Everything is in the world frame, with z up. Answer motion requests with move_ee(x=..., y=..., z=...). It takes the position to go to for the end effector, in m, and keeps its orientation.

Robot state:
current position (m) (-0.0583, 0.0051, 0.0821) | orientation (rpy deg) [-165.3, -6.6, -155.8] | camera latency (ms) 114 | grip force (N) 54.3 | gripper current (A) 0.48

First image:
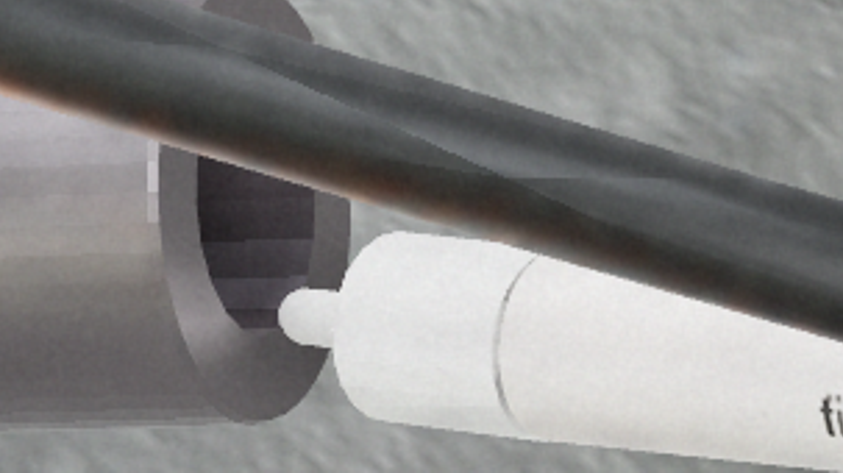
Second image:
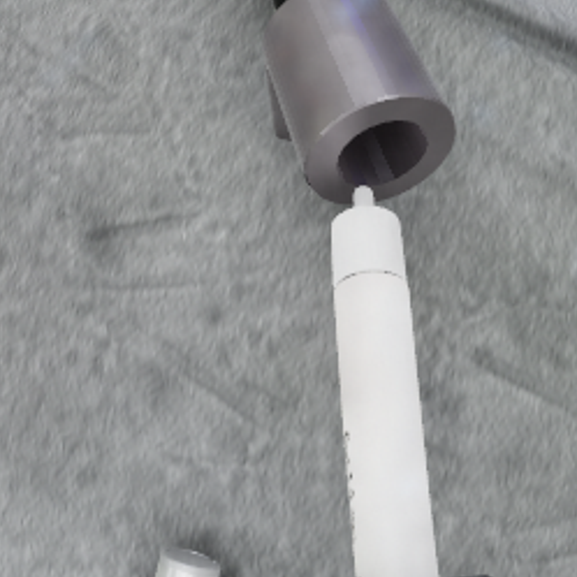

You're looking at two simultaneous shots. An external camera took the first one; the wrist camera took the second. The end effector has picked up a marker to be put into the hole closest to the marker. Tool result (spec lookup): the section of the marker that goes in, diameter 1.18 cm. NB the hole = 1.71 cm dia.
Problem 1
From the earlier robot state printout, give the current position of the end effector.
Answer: (-0.0583, 0.0051, 0.0821)

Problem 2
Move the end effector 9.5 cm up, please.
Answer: move_ee(x=-0.0583, y=0.0051, z=0.1771)
